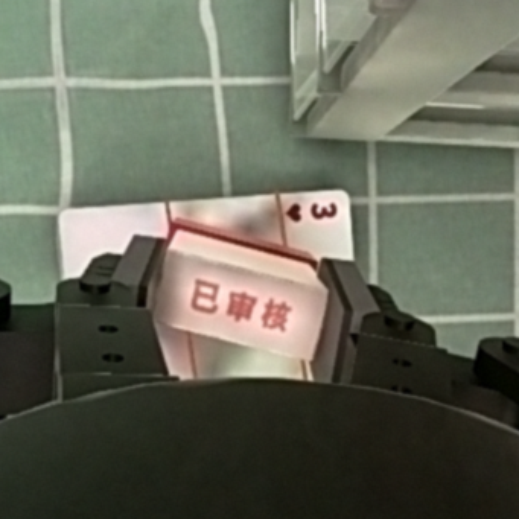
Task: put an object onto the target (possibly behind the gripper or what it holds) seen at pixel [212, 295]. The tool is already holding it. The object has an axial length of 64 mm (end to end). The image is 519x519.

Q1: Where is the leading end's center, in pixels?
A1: (234, 266)
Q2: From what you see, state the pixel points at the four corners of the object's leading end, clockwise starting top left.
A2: (175, 216), (310, 252), (292, 314), (159, 279)
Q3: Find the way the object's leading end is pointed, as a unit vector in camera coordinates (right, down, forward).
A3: [-0.03, -0.19, 0.98]
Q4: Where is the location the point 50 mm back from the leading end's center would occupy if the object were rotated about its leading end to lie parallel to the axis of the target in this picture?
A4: (244, 264)
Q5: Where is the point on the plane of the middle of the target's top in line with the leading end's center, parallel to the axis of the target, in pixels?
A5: (232, 266)
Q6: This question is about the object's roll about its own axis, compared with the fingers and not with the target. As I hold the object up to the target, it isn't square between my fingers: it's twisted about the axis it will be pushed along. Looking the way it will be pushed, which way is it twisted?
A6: Clockwise
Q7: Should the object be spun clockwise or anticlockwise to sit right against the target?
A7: anticlockwise
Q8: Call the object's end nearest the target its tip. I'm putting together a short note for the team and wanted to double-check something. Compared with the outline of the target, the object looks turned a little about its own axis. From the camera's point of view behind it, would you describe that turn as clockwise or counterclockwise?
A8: Clockwise
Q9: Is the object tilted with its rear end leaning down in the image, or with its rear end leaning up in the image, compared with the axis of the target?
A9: down
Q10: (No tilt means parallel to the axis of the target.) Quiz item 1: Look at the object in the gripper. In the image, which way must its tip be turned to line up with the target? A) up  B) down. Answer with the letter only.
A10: B
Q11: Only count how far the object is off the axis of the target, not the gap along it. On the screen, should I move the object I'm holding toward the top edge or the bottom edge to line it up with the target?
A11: bottom
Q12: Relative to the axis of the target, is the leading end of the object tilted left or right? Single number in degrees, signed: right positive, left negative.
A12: 1
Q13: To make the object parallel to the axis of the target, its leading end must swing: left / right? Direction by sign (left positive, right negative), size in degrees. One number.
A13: 1
